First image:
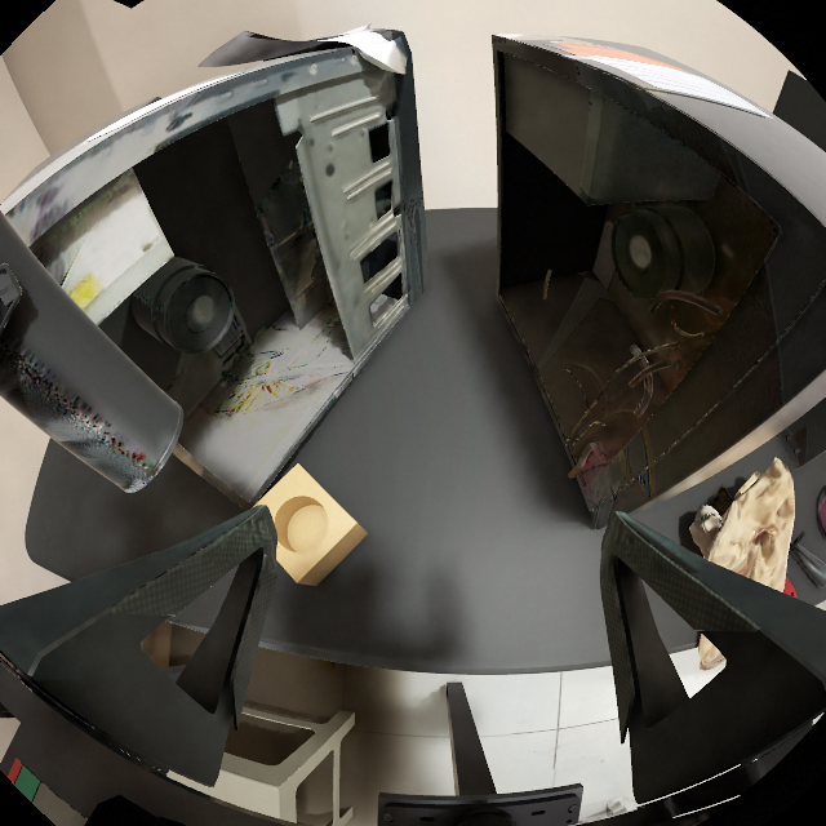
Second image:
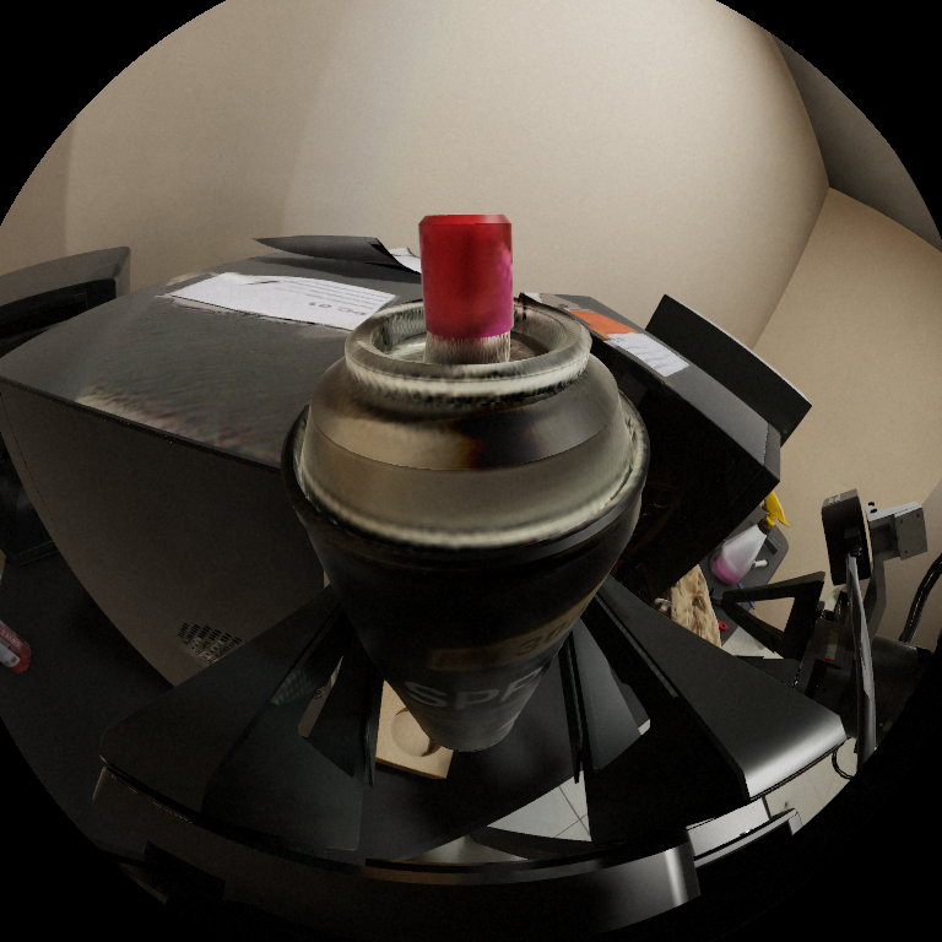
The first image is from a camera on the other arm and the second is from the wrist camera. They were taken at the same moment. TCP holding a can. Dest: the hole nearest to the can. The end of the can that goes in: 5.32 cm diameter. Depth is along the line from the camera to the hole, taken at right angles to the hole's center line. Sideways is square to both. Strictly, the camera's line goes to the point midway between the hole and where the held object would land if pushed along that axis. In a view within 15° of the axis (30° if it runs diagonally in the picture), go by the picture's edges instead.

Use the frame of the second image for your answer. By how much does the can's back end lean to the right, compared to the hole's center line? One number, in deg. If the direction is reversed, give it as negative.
-17
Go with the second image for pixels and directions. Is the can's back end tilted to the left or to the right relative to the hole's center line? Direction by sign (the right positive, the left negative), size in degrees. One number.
-17
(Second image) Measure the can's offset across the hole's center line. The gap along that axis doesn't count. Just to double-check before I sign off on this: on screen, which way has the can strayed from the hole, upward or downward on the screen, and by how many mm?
Downward, 12.3 mm
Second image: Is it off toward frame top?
No
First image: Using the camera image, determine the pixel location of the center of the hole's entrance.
(300, 523)
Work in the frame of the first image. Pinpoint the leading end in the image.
(150, 446)
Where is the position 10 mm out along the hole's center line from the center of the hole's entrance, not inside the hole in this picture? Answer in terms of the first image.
(296, 521)
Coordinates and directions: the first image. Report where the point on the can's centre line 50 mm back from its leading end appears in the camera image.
(76, 387)
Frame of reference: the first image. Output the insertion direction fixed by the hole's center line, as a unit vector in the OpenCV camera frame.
[0.06, 0.47, 0.88]
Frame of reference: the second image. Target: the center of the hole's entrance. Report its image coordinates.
(418, 730)
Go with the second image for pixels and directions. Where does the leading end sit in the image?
(466, 701)
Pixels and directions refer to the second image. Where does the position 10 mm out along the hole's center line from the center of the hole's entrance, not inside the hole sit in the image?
(420, 729)
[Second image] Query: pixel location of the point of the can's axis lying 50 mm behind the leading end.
(466, 673)
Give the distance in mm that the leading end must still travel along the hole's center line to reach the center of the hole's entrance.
Can't tell exactly from this far: roughly 167 to 206 mm. A closer look would help.
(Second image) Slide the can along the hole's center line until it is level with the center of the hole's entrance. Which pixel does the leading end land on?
(406, 741)
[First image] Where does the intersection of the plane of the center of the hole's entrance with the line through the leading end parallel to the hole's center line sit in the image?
(283, 528)
